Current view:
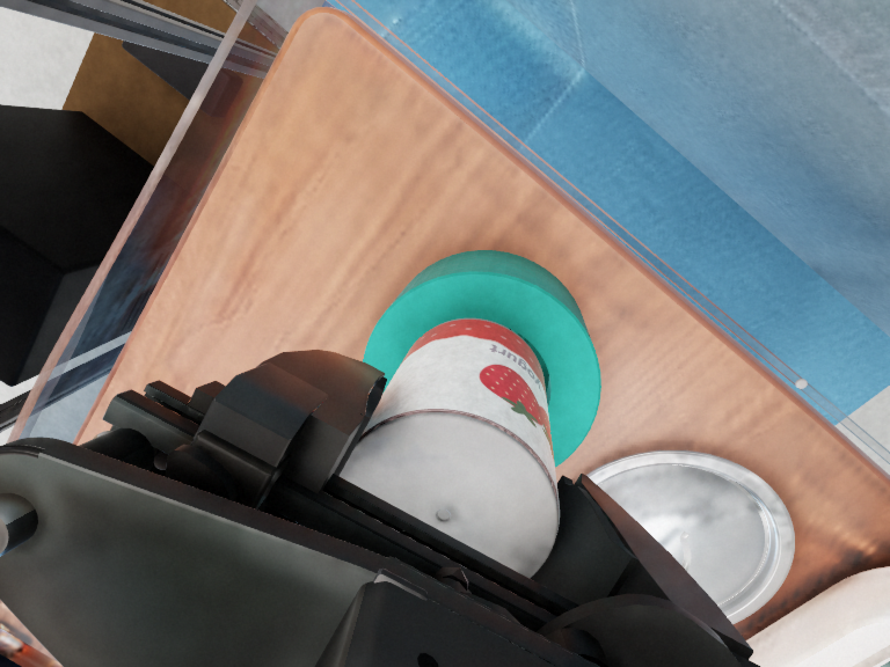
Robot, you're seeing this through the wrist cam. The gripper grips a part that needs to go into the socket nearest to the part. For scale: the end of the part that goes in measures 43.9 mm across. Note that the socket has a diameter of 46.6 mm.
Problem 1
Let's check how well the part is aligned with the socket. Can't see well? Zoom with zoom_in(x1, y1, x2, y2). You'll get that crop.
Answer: zoom_in(290, 220, 710, 640)
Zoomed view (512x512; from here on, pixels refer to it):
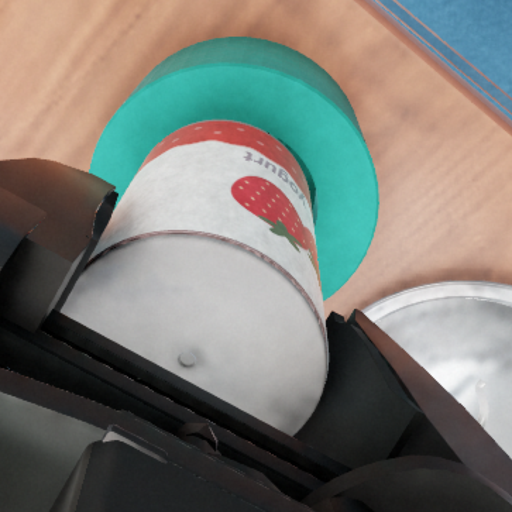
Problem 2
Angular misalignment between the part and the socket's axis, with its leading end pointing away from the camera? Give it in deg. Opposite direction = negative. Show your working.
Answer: If it were straight, the part would be seen about 26° from end-on
It's seen about 26° from end-on
Its back end leans 26 - 26 = 0°
Answer: 0
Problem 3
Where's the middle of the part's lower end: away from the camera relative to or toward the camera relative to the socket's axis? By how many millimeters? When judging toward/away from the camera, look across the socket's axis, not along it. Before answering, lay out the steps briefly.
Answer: Leading end at (221, 200), socket at (228, 206)
Gap along the axis ≈ 7.4 mm
Pushed straight in, it lands at (224, 188)
Its miss has a component of 16.4 px toward the camera
Scale that way ≈ 3.41 px/mm
Offset = 16.4 / 3.41 = 4.8 mm
Answer: Toward, 4.8 mm
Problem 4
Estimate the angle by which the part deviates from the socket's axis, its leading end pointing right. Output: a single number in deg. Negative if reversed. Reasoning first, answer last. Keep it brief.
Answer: Leading end at (221, 200)
50 mm back along its center line: (195, 321)
If it were straight, that would be at (196, 325)
The difference has a component of 1.6 px left
At about 5.71 px/mm, that's 1.6 / 5.71 = 0.3 mm
Its back end leans asin(0.3 / 50) = 0° that way
Answer: 0
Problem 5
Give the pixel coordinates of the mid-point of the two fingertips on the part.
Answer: (196, 305)
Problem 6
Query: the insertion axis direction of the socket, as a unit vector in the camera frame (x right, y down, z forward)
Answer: [0.14, -0.34, 0.93]
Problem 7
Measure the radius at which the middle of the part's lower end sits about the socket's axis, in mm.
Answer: 5.2 mm
